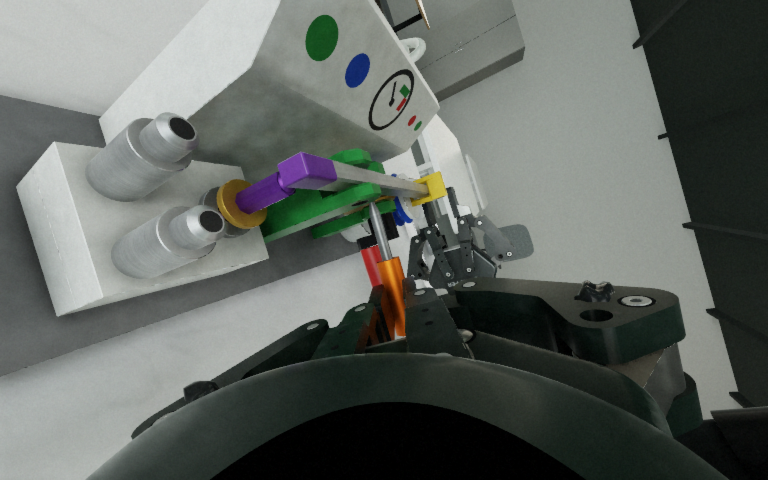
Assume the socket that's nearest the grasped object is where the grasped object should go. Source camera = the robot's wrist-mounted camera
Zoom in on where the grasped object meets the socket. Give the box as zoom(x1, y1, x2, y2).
zoom(330, 150, 430, 250)
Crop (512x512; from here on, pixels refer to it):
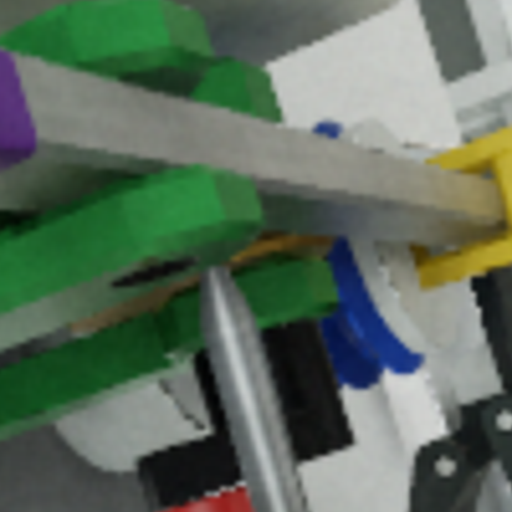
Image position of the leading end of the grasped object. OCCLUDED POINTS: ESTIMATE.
[212, 269]
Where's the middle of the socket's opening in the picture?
[155, 272]
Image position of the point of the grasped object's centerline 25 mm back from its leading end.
[275, 489]
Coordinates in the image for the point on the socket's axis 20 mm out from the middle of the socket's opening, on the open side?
[209, 450]
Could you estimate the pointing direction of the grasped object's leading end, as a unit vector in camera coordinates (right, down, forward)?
[-0.27, -0.96, -0.01]
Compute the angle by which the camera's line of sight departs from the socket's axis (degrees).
81 deg
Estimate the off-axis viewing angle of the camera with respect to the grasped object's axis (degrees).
82 deg
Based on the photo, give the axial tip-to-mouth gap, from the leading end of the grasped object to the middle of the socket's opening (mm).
1.2 mm
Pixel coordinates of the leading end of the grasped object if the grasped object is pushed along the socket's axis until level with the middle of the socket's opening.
[209, 259]
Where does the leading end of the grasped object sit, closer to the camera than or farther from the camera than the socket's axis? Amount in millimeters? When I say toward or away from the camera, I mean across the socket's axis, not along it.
Can't tell exactly from this view: somewhere between 1.0 mm closer and 14.0 mm farther. I'd look again from closer, or from another side.
